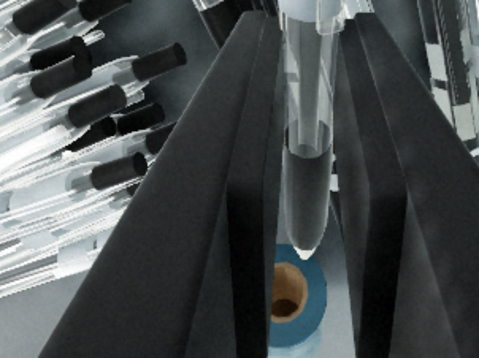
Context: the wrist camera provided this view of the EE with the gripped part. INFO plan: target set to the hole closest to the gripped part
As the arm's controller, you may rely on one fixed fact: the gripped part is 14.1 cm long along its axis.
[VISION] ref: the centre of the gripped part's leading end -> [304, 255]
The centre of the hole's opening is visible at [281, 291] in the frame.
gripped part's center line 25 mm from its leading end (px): [305, 213]
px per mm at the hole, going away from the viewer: 4.1
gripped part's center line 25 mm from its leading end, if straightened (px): [306, 216]
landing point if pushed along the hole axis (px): [304, 257]
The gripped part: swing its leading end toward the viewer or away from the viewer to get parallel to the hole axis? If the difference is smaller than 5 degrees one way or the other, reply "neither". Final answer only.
neither
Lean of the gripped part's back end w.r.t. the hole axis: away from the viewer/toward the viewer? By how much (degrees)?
2 degrees away
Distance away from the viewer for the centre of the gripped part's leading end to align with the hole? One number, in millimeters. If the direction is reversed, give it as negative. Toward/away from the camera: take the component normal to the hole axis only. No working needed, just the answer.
-8
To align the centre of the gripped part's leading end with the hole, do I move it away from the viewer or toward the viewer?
toward
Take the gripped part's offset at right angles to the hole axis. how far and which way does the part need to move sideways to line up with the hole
7 mm left
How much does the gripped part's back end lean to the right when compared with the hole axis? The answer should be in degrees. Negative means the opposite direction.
0
